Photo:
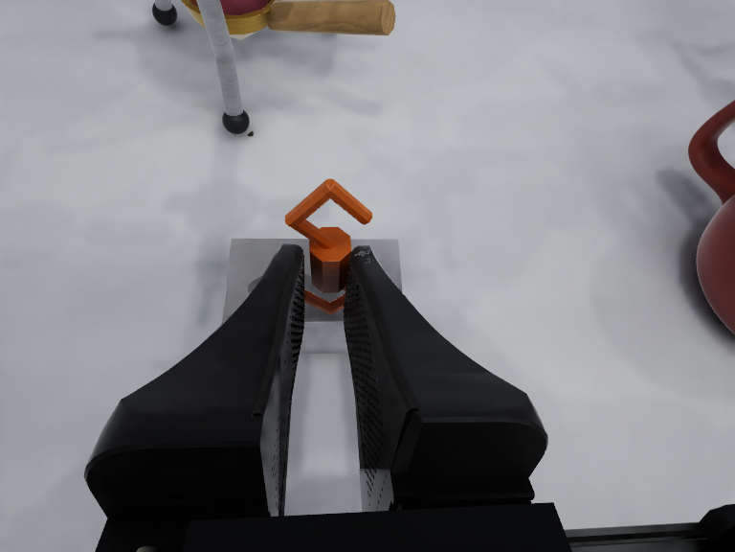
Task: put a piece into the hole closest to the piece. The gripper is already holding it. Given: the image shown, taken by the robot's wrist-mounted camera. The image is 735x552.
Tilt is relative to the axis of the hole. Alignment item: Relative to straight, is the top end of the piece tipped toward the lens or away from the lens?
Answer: The top end is tipped 3.3° away from the lens.

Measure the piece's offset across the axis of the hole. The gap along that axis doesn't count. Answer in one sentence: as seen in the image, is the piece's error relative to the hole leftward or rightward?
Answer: Its error is rightward.

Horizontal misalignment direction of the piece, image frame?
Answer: right

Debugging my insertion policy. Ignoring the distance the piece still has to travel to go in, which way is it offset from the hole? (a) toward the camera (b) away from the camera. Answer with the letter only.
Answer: a

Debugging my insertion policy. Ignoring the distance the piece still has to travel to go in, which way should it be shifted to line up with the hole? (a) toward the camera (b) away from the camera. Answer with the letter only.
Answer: b
